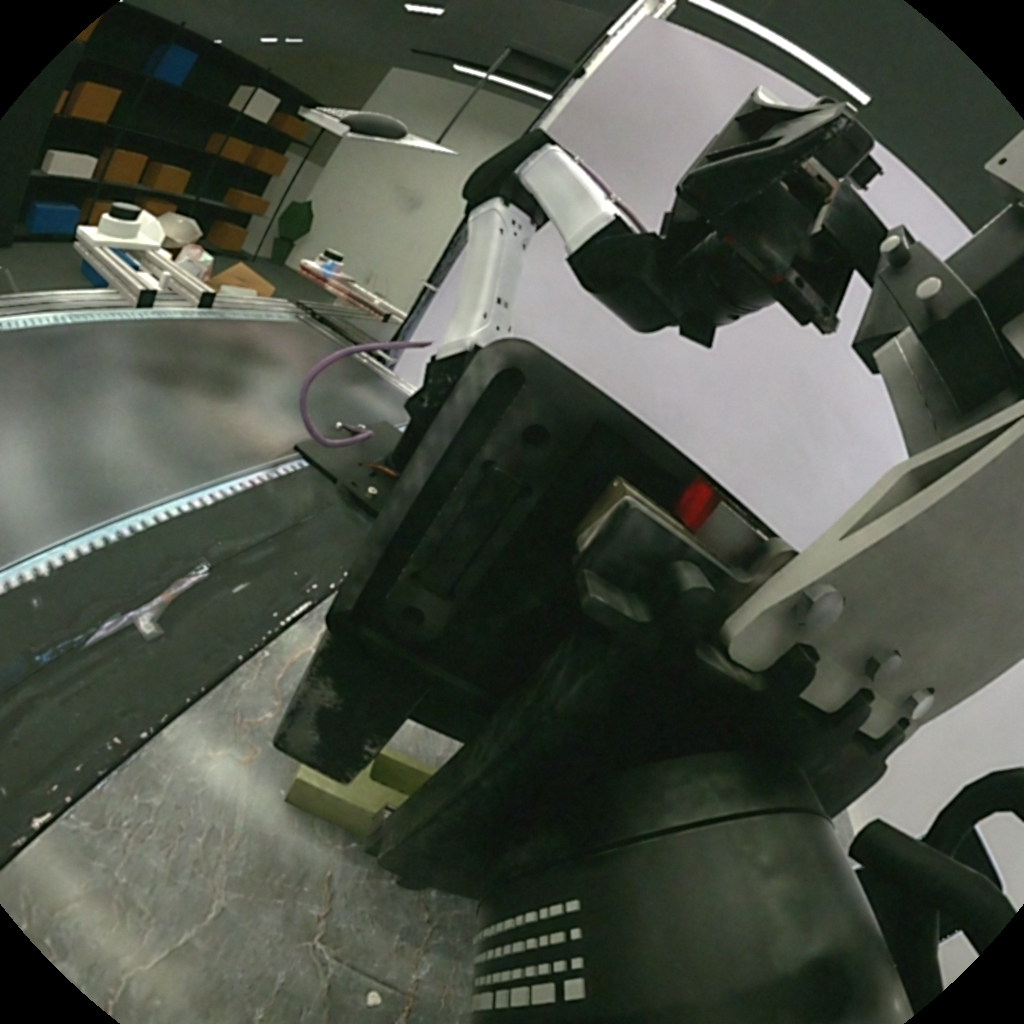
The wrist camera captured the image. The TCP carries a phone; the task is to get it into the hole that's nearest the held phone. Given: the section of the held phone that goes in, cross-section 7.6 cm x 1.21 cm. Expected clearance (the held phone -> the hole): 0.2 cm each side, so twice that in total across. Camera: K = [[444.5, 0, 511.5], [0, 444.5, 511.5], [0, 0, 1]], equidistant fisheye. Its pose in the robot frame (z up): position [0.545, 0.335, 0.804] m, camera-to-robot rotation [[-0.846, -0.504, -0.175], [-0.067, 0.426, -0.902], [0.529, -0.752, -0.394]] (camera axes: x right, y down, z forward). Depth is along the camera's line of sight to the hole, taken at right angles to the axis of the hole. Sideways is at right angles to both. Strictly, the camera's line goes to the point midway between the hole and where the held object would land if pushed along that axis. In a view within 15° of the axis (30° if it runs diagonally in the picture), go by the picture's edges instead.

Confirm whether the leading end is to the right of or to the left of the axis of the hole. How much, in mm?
Left, 26.7 mm
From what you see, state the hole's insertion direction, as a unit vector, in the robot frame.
[0.00, 0.00, -1.00]
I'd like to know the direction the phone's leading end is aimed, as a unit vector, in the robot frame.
[0.00, -0.14, -0.99]
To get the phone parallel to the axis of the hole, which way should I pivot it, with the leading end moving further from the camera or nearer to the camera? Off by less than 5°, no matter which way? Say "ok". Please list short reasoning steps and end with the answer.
Leading end at (445, 726)
10 mm back along its center line: (454, 718)
If it were straight, that would be at (455, 716)
The difference has a component of 1.9 px nearer to the camera
At about 1.61 px/mm, that's 1.9 / 1.61 = 1.2 mm
Its rear end leans asin(1.2 / 10) = 7° that way, so its leading end points further from the camera
Answer: Nearer
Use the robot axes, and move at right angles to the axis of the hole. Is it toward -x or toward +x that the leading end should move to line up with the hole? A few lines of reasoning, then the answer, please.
Move to the right ≈ 26.7 mm, along [-0.87, 0.50, 0.00]
Move further from the camera ≈ -12.9 mm, along [-0.50, -0.87, 0.00]
x: 26.7 × -0.87 + -12.9 × -0.5 = -16.8 mm
Answer: -x
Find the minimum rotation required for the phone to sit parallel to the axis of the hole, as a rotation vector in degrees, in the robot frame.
[8, 0, 0]
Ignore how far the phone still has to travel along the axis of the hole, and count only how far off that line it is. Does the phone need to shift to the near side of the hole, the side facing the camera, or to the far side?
near
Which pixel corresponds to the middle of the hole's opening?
(449, 796)
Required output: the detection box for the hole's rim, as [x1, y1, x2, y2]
[368, 751, 520, 833]
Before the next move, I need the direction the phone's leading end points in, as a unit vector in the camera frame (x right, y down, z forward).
[-0.52, 0.68, 0.51]
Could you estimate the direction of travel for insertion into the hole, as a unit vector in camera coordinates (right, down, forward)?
[-0.53, 0.75, 0.39]
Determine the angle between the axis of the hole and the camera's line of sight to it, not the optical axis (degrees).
34°
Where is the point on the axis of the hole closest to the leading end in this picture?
(469, 781)
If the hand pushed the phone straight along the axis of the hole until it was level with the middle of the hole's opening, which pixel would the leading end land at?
(427, 744)
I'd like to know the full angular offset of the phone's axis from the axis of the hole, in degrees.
8°
